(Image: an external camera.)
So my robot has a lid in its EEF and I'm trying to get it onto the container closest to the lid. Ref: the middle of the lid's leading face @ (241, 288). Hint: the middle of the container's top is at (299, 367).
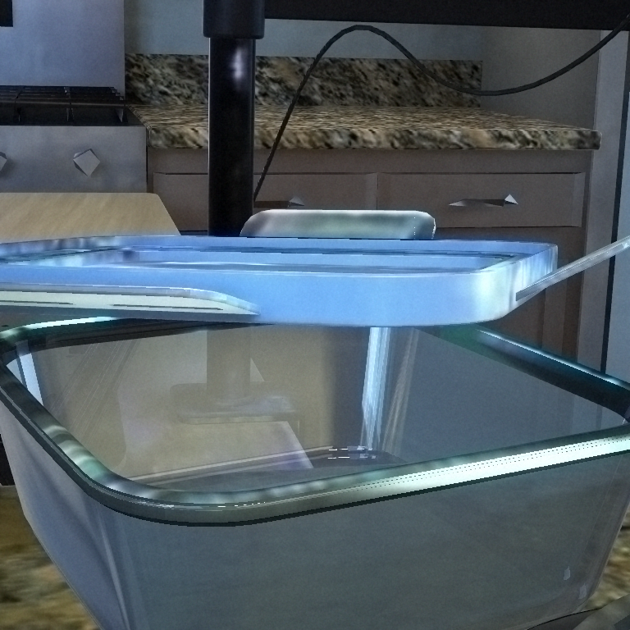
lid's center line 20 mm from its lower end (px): (240, 220)
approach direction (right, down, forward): [-0.02, 0.97, 0.23]
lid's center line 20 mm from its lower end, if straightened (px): (241, 221)
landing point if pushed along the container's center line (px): (240, 350)
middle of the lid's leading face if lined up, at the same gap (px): (301, 302)
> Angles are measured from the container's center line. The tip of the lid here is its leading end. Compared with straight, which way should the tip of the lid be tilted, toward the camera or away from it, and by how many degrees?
Away from the camera, 7°
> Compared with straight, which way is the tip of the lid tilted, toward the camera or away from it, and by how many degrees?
Toward the camera, 7°
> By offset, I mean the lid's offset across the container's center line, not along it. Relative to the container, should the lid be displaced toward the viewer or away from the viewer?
Toward the viewer
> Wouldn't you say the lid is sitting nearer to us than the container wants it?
No
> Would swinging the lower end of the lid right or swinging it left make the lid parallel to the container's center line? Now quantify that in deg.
left, 1 deg
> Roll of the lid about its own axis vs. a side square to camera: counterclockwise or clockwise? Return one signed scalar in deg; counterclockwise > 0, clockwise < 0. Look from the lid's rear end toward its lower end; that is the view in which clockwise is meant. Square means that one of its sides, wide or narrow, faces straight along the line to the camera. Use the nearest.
-21
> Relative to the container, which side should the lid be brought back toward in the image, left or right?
Right
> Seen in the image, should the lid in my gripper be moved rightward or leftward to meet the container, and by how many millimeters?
Rightward, 17.5 mm
